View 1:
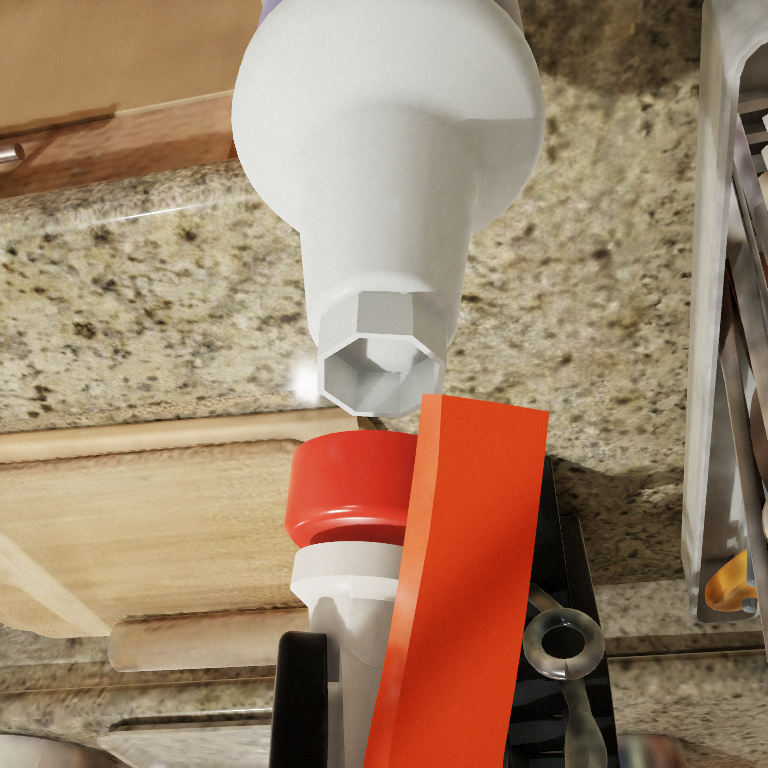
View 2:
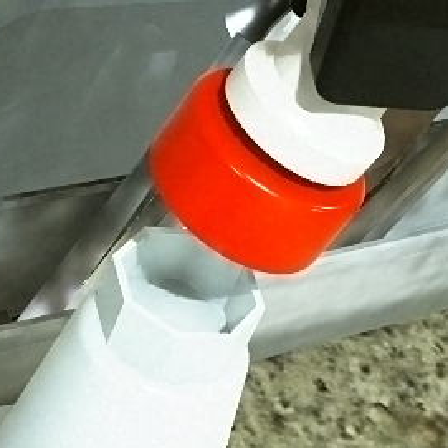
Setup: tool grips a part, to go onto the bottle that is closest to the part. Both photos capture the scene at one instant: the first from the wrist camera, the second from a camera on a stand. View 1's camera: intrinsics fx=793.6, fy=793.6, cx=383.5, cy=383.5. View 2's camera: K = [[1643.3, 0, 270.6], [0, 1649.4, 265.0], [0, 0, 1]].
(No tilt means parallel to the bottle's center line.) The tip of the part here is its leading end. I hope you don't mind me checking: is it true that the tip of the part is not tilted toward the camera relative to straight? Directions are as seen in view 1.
No
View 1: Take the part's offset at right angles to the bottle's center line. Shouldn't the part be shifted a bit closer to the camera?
Yes
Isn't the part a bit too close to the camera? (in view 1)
No
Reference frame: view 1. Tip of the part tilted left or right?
Right
